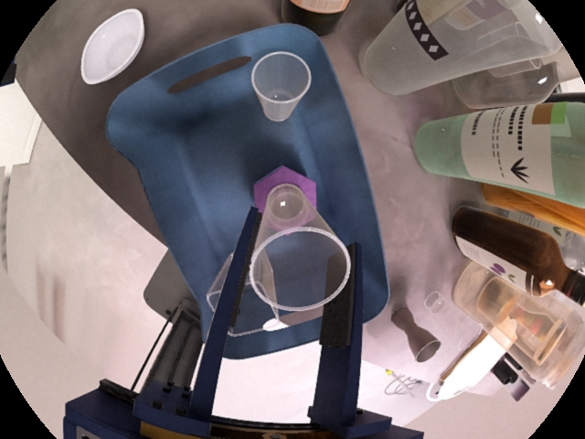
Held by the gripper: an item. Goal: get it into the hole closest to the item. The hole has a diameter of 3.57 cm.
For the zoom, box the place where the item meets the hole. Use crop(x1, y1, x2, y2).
crop(190, 150, 330, 290)
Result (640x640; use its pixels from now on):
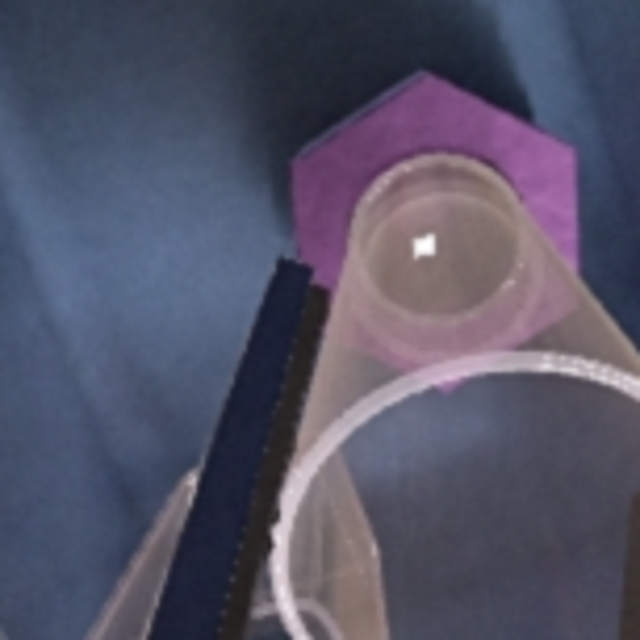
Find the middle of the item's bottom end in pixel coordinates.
(439, 240)
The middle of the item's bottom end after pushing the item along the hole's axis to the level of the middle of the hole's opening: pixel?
(437, 235)
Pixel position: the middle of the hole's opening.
(438, 236)
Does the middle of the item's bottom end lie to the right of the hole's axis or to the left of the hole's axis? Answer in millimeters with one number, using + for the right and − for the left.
0.0
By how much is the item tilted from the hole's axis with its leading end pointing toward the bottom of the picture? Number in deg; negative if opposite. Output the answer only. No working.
-7
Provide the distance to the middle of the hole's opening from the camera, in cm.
19.7 cm
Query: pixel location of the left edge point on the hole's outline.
(345, 238)
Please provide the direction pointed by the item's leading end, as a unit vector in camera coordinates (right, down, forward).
[-0.09, -0.37, 0.92]
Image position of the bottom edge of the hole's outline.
(438, 325)
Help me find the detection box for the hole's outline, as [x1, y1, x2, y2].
[346, 145, 529, 325]
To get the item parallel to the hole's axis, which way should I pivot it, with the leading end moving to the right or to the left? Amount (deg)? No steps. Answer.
0 degrees
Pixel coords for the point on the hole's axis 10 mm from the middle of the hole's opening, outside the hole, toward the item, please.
(441, 246)
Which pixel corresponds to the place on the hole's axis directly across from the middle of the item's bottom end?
(439, 241)
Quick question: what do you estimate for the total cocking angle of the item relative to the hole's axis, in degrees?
7 degrees
